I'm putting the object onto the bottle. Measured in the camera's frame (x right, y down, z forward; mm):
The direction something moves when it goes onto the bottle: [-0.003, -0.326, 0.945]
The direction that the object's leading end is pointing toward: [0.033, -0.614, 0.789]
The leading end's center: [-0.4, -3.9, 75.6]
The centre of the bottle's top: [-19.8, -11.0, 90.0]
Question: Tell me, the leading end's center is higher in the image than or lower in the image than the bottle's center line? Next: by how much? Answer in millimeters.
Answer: 1.9 mm lower
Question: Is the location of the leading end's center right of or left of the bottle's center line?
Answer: Right
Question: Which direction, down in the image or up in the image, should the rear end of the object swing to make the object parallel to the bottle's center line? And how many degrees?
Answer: 19 deg up
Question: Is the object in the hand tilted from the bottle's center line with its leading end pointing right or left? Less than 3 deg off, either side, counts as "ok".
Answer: ok
